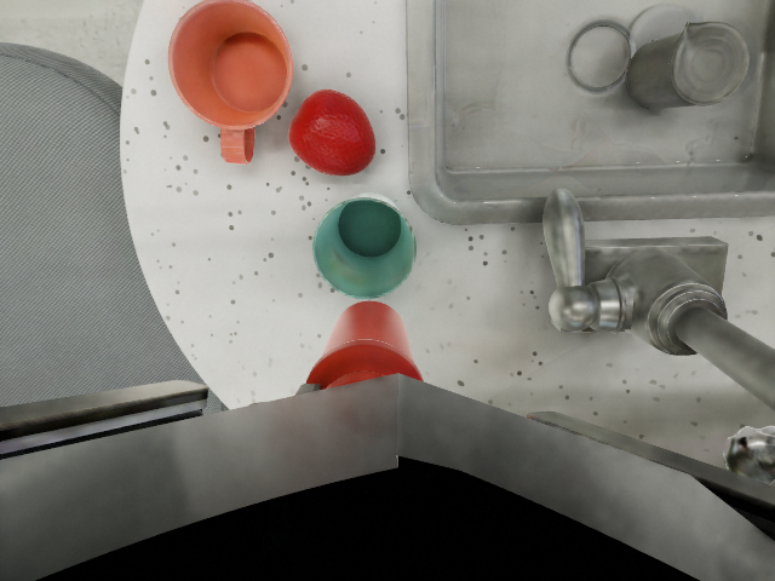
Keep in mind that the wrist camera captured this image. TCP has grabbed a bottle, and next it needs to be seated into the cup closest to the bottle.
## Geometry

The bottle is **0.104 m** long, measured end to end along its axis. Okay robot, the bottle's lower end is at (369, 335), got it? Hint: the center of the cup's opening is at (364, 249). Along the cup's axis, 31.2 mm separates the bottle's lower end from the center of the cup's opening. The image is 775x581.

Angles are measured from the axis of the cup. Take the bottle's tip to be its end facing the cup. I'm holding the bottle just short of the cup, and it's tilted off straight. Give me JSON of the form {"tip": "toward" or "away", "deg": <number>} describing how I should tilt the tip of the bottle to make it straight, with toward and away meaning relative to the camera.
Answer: {"tip": "toward", "deg": 4}
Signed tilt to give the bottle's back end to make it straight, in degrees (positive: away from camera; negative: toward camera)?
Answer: +4°
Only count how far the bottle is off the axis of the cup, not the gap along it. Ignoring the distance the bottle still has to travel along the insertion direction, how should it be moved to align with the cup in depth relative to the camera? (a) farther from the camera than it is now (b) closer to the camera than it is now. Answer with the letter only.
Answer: b
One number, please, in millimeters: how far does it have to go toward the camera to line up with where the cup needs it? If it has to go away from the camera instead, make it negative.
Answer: +29.7 mm
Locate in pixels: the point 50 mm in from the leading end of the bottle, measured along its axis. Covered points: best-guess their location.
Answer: (366, 377)
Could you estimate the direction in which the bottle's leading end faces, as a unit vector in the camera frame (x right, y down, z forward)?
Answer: [-0.01, -0.20, 0.98]
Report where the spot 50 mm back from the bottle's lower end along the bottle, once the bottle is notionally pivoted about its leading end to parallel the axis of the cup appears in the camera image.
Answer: (364, 387)
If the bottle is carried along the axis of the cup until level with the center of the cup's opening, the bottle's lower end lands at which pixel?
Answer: (372, 312)
